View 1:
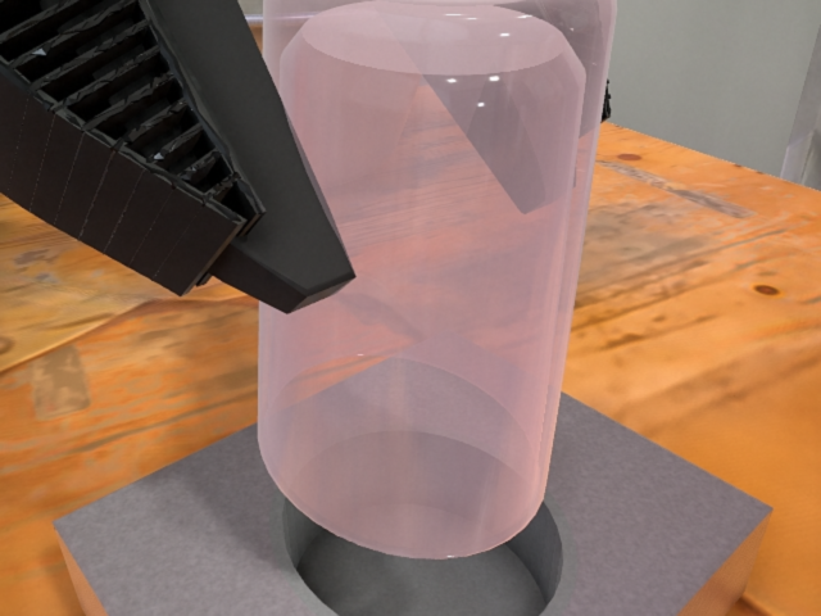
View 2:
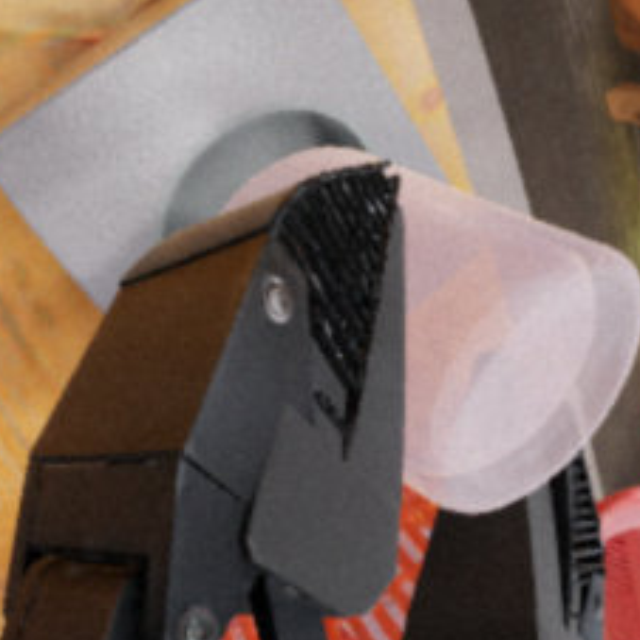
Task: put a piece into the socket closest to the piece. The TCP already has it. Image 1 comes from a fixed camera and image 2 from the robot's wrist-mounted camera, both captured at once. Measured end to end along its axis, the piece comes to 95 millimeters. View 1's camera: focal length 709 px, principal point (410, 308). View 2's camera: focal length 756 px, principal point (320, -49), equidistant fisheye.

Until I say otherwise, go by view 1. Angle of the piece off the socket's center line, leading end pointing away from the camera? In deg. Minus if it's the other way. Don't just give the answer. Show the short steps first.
Leading end at (399, 441)
50 mm back along its center line: (413, 233)
If it were straight, that would be at (397, 225)
The difference has a component of 6.3 px towards the camera
At about 2.23 px/mm, that's 6.3 / 2.23 = 2.8 mm
Its tail end leans asin(2.8 / 50) = 3° that way, so its leading end points away from the camera
Final answer: 3

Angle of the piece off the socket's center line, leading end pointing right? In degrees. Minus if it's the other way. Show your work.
Leading end at (399, 441)
50 mm back along its center line: (413, 233)
If it were straight, that would be at (397, 225)
The difference has a component of 16.1 px right
At about 5.61 px/mm, that's 16.1 / 5.61 = 2.9 mm
Its tail end leans asin(2.9 / 50) = 3° that way, so its leading end points left
Final answer: -3

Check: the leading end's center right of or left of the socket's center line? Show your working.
Leading end at (399, 441), socket at (418, 521)
Gap along the axis ≈ 24.1 mm
Pushed straight in, it lands at (400, 522)
Its miss has a component of 18.1 px left
Scale that way ≈ 4.31 px/mm
Offset = 18.1 / 4.31 = 4.2 mm
Final answer: Left
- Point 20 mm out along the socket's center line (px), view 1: (419, 455)
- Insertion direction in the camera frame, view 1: [0.00, 0.87, 0.49]
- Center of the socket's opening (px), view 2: (272, 214)
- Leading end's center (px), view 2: (305, 255)
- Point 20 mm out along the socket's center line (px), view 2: (299, 235)
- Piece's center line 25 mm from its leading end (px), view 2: (353, 283)
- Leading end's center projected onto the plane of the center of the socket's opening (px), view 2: (272, 227)

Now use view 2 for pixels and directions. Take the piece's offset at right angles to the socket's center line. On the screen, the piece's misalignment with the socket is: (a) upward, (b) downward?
(b) downward

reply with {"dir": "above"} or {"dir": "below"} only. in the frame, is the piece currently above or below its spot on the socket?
{"dir": "below"}
